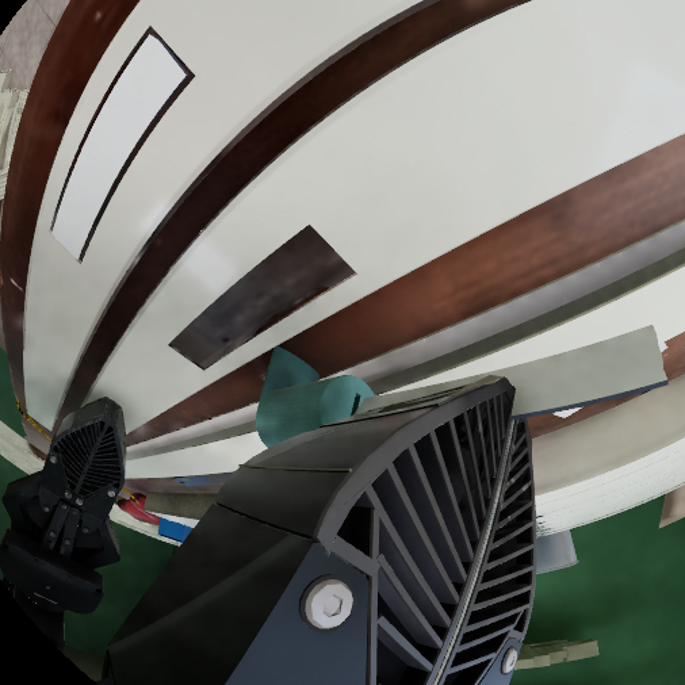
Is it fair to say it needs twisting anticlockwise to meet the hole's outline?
Yes
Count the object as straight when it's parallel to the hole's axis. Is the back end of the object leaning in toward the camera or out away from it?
toward
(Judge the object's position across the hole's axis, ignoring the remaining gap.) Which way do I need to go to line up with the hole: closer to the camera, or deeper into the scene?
Deeper into the scene.
